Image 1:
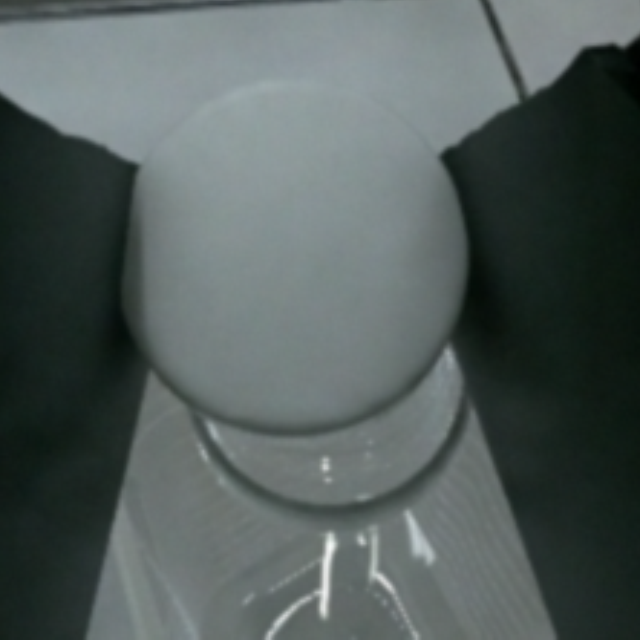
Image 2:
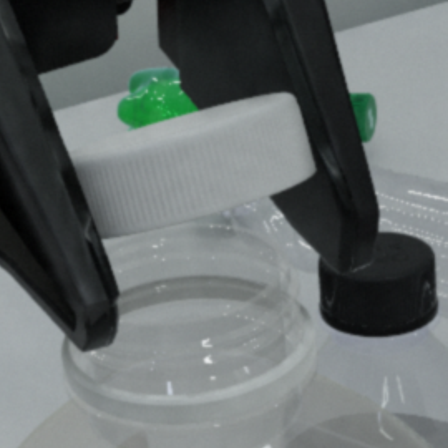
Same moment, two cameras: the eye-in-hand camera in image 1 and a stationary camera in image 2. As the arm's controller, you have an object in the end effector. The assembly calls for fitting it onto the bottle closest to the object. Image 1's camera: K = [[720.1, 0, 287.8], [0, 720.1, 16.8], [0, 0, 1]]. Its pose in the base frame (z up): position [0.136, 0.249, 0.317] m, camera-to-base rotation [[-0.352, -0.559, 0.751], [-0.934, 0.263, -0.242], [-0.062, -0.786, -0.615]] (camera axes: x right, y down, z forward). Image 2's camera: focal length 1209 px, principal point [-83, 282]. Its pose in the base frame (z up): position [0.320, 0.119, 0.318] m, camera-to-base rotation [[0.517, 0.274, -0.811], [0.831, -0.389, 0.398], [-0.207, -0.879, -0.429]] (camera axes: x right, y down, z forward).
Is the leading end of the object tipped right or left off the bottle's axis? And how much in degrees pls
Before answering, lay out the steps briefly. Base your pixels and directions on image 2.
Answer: Leading end at [188, 203]
10 mm back along its center line: [172, 142]
If it were straight, that would be at [181, 144]
The difference has a component of 9.1 px left
At about 6.64 px/mm, that's 9.1 / 6.64 = 1.4 mm
Its upper end leans asin(1.4 / 10) = 8° that way, so its leading end points right
Answer: 8 degrees right
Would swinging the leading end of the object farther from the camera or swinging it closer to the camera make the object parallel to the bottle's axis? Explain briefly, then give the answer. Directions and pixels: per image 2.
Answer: If it were straight, the object would be seen about 66° from end-on
It's seen about 83° from end-on
Its upper end leans 83 - 66 = 17° farther from the camera, so its leading end points closer to the camera
Answer: Farther
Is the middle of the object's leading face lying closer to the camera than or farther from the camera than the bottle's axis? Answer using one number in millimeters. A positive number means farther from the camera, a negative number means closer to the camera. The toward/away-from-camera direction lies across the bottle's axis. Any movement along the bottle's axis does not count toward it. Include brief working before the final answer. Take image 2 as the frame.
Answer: Image 2: leading end at [188, 203], bottle at [175, 270]
Image 1: leading end at [292, 261], bottle at [324, 307]
Let g be the gap along the axis, d the offset away from image 2's camera, and s the offset to the right in image 2
s ≈ 3.3 mm
In image 2 it looks 10.1 mm out along the axis: 0.89 g + 0.45 d = 10.1
In image 1 it looks 5.3 mm out along the axis: 0.5 g - 0.81 d + 0.3 s = 5.3
Solving: g = 10.7 mm, d = 1.3 mm
Answer: 1.3
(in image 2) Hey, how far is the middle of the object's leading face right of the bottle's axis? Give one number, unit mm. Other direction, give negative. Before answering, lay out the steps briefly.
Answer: Leading end at [188, 203], bottle at [175, 270]
Gap along the axis ≈ 10.7 mm
Pushed straight on, it lands at [196, 264]
Its miss has a component of 21.0 px right
Scale that way ≈ 6.39 px/mm
Offset = 21.0 / 6.39 = 3.3 mm
Answer: 3.3
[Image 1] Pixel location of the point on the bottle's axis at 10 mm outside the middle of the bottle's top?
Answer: [321, 263]
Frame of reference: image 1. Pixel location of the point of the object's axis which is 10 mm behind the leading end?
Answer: [291, 237]
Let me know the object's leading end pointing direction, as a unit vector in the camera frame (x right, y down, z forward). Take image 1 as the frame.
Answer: [0.02, 0.55, 0.83]
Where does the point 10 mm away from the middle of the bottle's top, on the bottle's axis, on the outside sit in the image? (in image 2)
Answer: [168, 213]
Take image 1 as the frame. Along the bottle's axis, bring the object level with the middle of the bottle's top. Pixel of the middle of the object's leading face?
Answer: [297, 308]
